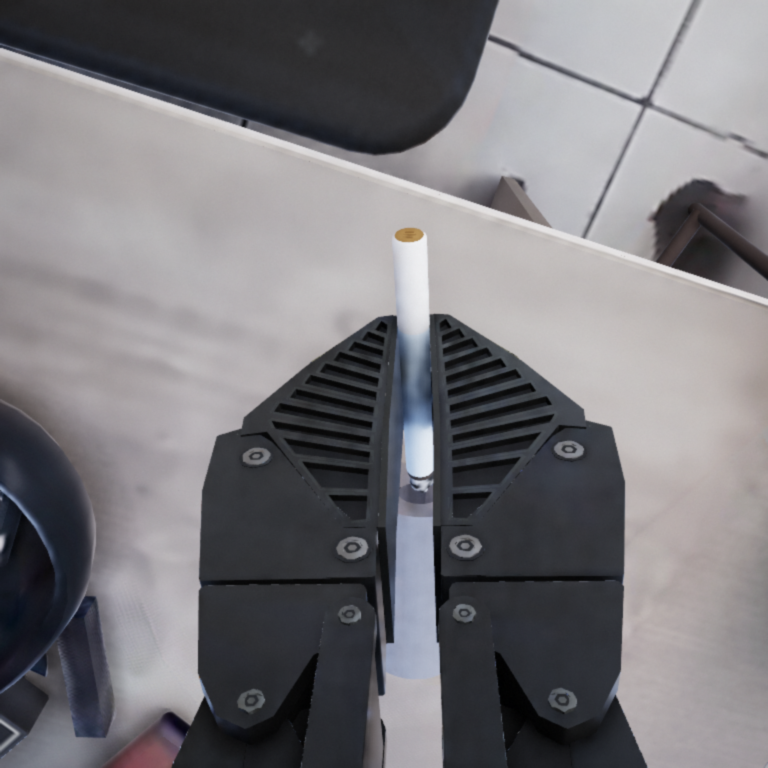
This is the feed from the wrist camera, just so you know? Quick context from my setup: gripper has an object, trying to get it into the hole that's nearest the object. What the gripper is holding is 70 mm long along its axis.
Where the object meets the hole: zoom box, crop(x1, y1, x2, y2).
crop(330, 370, 510, 550)
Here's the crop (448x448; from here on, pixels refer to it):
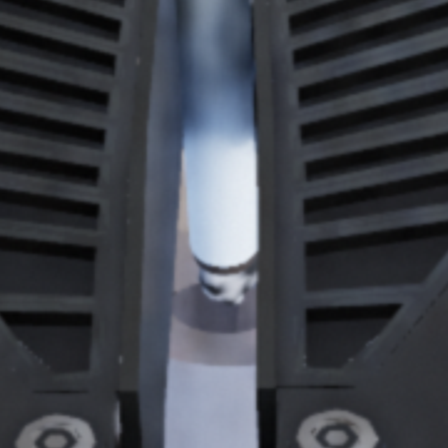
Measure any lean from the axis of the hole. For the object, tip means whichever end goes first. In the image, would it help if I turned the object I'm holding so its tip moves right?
No
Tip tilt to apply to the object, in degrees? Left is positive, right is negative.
+3°
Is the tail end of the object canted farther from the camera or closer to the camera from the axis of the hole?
Closer
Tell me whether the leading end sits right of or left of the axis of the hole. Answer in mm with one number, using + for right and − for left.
0.4
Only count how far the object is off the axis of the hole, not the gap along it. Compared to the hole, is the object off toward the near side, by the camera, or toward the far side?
Toward the near side, 2.0 mm.
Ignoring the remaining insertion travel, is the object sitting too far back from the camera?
No.
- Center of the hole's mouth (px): (222, 305)
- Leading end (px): (227, 293)
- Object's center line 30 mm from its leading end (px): (216, 61)
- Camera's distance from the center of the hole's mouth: 20.4 cm
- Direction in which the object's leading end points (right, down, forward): [0.06, 0.77, 0.64]
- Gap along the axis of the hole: 2.5 mm
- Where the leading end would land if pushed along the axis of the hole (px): (226, 315)
